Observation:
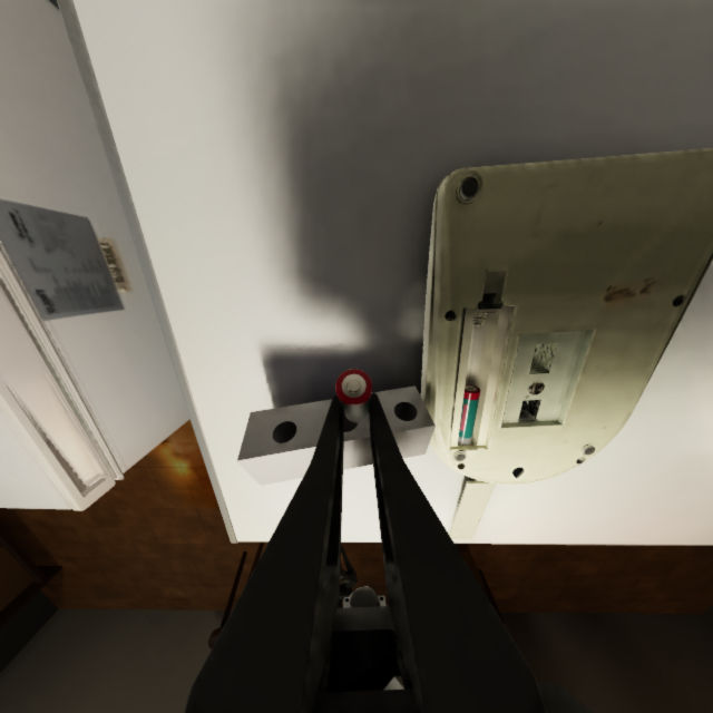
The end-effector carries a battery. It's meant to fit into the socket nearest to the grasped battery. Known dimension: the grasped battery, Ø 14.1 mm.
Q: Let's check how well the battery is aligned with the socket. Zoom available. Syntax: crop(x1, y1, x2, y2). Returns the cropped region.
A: crop(290, 320, 460, 490)
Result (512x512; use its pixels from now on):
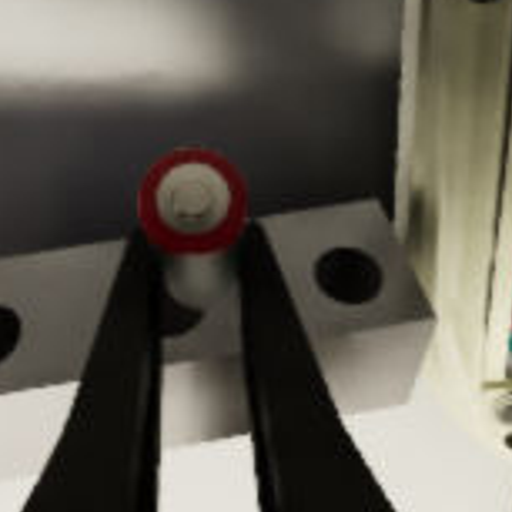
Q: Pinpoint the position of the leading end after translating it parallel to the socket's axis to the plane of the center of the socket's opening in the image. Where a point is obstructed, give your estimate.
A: (205, 328)
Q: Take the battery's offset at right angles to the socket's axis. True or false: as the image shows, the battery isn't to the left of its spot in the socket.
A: True
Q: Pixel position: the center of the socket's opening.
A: (171, 304)
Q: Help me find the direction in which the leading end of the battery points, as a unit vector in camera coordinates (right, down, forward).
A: [0.02, 0.43, 0.90]
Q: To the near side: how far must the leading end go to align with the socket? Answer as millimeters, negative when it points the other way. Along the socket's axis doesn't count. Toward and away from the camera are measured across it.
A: -7
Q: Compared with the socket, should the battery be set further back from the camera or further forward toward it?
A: Further back
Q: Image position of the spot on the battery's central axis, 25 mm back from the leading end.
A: (197, 242)
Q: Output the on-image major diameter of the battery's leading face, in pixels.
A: 73
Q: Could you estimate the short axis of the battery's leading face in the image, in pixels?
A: 71
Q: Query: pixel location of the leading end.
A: (200, 272)
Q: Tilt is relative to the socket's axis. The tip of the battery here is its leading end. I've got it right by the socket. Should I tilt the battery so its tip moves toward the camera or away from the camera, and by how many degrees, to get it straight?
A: Tip toward the camera, 24°
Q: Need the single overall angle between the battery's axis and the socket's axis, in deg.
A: 24
